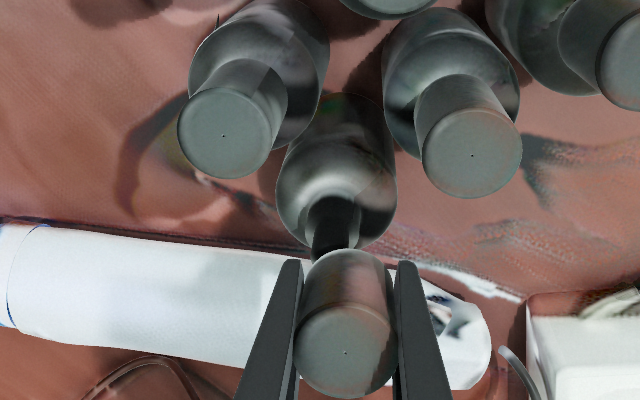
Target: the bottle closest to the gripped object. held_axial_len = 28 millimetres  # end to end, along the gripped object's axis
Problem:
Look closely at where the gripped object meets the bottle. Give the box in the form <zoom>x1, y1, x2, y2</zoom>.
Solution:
<zoom>250, 190, 460, 400</zoom>
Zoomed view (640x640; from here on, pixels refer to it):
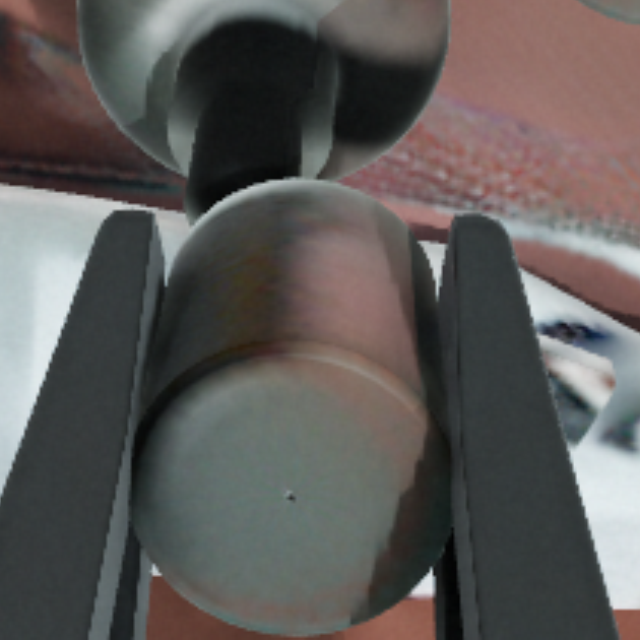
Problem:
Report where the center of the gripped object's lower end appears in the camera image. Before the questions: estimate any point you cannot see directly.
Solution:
(301, 301)
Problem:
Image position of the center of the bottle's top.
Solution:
(241, 205)
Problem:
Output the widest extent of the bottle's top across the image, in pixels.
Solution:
115 px
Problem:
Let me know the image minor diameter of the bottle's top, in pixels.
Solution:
98 px
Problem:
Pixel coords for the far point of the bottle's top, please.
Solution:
(237, 255)
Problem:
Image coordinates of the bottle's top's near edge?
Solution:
(244, 154)
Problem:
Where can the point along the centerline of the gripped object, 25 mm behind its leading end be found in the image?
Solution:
(291, 470)
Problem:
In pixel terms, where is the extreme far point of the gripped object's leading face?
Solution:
(290, 421)
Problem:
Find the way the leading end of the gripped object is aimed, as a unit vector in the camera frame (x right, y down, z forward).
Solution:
[0.07, -0.29, 0.95]
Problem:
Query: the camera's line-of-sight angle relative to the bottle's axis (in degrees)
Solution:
31°
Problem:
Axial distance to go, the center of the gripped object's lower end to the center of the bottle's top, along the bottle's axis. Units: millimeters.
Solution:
5 mm
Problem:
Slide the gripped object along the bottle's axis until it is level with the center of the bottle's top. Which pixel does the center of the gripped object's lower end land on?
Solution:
(303, 262)
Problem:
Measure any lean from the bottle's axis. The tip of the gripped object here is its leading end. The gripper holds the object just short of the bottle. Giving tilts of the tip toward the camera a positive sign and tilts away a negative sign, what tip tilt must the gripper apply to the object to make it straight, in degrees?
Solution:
+9°
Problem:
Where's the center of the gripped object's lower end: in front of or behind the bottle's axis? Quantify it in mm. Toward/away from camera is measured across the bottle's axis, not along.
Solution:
behind, 5 mm
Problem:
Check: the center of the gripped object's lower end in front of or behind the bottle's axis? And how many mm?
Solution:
behind, 5 mm
